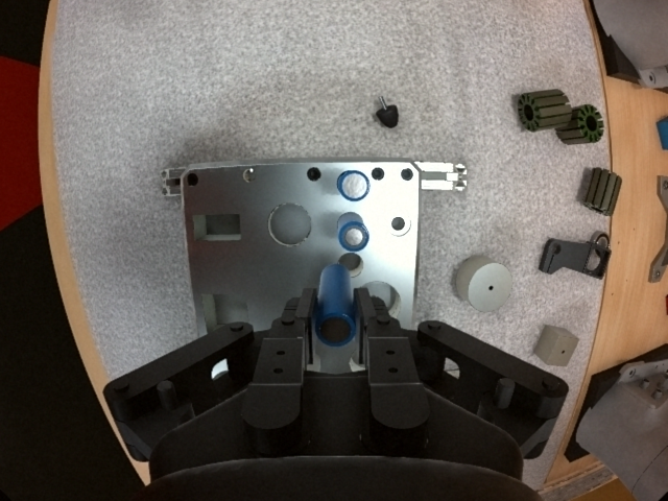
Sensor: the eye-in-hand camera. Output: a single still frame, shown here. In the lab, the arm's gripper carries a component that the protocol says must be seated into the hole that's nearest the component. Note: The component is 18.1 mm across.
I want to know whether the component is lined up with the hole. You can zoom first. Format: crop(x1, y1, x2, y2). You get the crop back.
crop(270, 220, 380, 330)
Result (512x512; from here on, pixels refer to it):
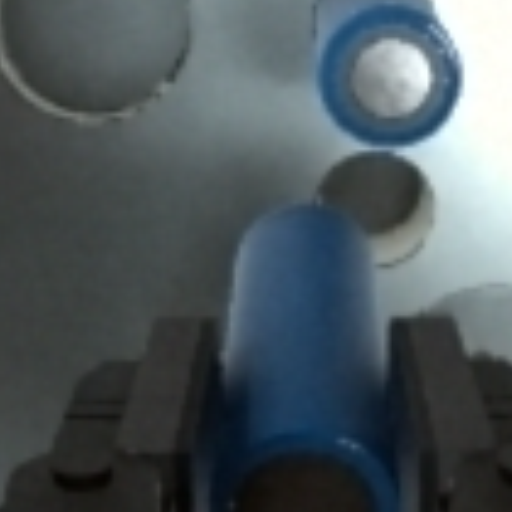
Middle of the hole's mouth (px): (374, 209)
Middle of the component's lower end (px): (305, 265)
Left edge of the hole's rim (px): (315, 209)
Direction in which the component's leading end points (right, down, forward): [0.01, -0.29, 0.96]
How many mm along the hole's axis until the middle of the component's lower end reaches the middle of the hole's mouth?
Can't tell exactly at this size: probably 20 to 45 mm. A closer look would help.
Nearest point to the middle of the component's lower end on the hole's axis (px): (390, 290)
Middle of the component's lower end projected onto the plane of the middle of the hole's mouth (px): (304, 189)
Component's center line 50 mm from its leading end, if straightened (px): (308, 412)
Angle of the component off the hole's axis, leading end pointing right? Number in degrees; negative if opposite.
0
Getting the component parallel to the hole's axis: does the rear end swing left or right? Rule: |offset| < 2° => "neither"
neither
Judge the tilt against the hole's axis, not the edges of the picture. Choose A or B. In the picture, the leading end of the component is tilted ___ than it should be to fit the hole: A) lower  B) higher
B
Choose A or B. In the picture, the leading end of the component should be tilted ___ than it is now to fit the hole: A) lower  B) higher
A
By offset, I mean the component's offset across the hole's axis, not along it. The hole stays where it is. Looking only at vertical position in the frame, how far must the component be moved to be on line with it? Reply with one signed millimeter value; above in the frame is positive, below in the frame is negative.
-3 mm
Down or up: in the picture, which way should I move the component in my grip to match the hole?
down
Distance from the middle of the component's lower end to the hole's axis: 12 mm
